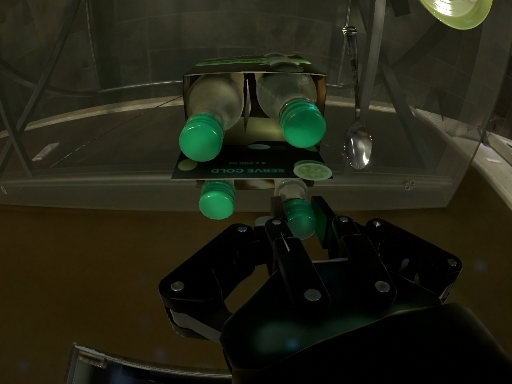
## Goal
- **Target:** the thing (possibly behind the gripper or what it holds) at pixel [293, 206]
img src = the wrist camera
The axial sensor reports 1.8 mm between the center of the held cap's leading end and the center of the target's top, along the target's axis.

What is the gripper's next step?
Tilt the held cap's back end 3.4° away from the camera, pivoting on its leading end. Move the held cap 4.4 mm toward the camera. Then push it straight on.
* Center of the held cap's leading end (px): (295, 212)
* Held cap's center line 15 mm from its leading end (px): (298, 227)
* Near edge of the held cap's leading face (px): (292, 199)
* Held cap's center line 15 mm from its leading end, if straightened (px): (298, 227)
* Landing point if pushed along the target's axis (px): (295, 210)
